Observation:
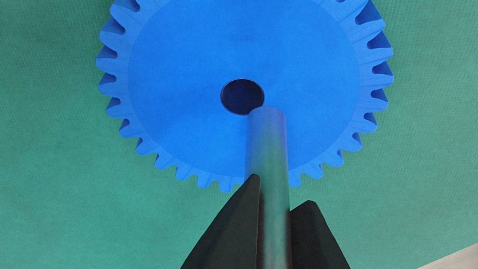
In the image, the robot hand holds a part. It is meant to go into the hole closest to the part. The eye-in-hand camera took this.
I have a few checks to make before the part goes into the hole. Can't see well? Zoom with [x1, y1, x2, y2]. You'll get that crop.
[140, 0, 400, 260]
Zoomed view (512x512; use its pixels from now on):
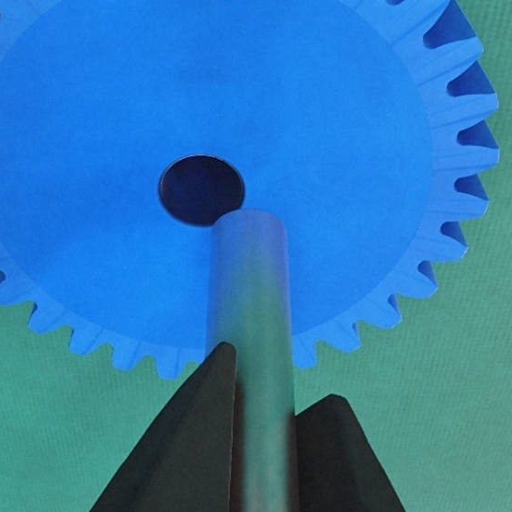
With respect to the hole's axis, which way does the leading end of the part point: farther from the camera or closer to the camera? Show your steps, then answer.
Leading end at (248, 234)
30 mm back along its center line: (248, 399)
If it were straight, that would be at (251, 377)
The difference has a component of 25.3 px farther from the camera
At about 5.13 px/mm, that's 25.3 / 5.13 = 4.9 mm
Its rear end leans asin(4.9 / 30) = 9° that way, so its leading end points closer to the camera
Answer: Closer
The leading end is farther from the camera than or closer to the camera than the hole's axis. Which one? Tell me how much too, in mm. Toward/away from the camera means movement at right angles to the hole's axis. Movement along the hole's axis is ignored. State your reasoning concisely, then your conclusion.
Leading end at (248, 234), hole at (201, 192)
Gap along the axis ≈ 11.5 mm
Pushed straight in, it lands at (247, 193)
Its miss has a component of 0.1 px closer to the camera
Scale that way ≈ 4.89 px/mm
Offset = 0.1 / 4.89 = 0.0 mm
Answer: 0.0 mm
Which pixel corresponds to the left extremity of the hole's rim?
(160, 191)
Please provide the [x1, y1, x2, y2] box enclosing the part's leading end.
[210, 206, 286, 259]
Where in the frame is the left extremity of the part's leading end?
(210, 233)
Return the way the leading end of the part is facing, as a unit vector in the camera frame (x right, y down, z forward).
[0.05, -0.76, 0.65]
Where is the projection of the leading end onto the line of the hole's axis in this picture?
(198, 233)
